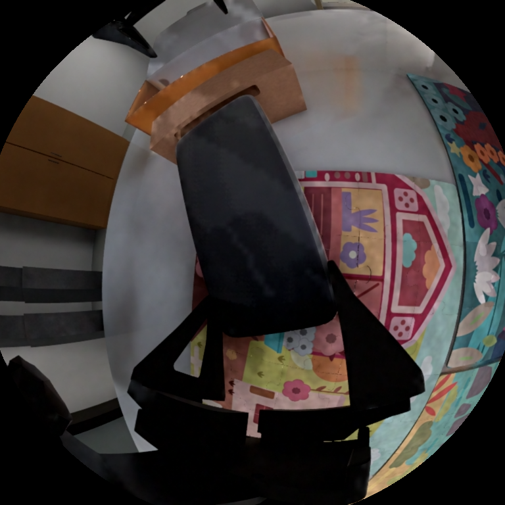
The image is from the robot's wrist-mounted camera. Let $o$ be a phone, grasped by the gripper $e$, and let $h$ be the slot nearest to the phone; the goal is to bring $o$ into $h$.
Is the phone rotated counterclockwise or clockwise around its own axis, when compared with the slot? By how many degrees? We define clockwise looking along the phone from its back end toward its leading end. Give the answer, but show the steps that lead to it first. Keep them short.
Across its leading end, its midline runs from x=181, y=141 to x=246, y=96
Matched to the slot, that would run from x=179, y=140 to x=247, y=98
So it's rolled about 4° counterclockwise
Final answer: counterclockwise, 4°
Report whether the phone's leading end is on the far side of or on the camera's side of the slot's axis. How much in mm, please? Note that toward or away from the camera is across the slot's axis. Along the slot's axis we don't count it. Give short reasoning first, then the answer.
Leading end at x=211, y=119, slot at x=214, y=112
Gap along the axis ≈ 3.0 mm
Pushed straight in, it lands at x=210, y=117
Its miss has a component of 3.8 px away from the camera
Scale that way ≈ 0.88 px/mm
Offset = 3.8 / 0.88 = 4.3 mm
Final answer: far side, 4.3 mm
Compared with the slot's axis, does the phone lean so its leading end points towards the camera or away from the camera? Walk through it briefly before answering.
Leading end at x=211, y=119
50 mm back along its center line: x=224, y=161
If it were straight, that would be at x=220, y=157
The difference has a component of 5.2 px away from the camera
At about 0.89 px/mm, that's 5.2 / 0.89 = 5.8 mm
Its back end leans asin(5.8 / 50) = 7° that way, so its leading end points towards the camera
Final answer: towards
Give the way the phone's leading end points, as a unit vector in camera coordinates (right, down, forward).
[-0.30, -0.95, 0.09]
